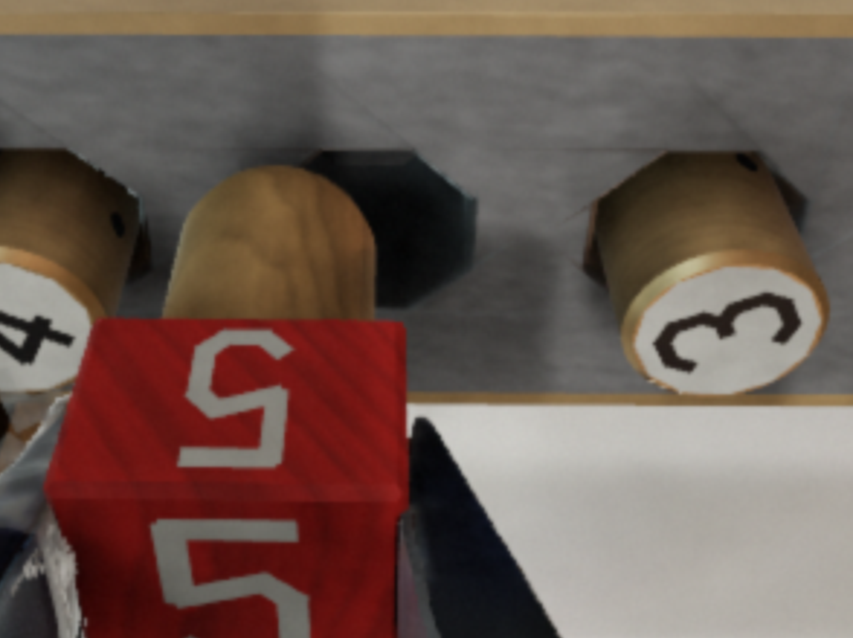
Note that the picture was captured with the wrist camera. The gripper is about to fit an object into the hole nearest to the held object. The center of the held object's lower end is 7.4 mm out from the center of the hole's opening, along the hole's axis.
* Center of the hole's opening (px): x=367, y=236
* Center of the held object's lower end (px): x=280, y=232
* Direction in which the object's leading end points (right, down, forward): [0.01, -0.59, 0.80]
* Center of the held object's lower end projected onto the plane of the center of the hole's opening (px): x=284, y=195
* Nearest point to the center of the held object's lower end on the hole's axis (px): x=366, y=273
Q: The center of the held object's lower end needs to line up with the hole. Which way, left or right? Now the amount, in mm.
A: Right, 11.3 mm
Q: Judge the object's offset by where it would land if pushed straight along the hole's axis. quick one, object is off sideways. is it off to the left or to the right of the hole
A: to the left
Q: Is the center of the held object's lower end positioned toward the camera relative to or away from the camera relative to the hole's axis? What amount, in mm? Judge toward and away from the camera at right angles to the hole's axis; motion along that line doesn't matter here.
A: Toward, 6.2 mm
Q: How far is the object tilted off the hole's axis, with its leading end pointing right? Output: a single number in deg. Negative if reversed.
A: 0
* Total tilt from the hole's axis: 1°
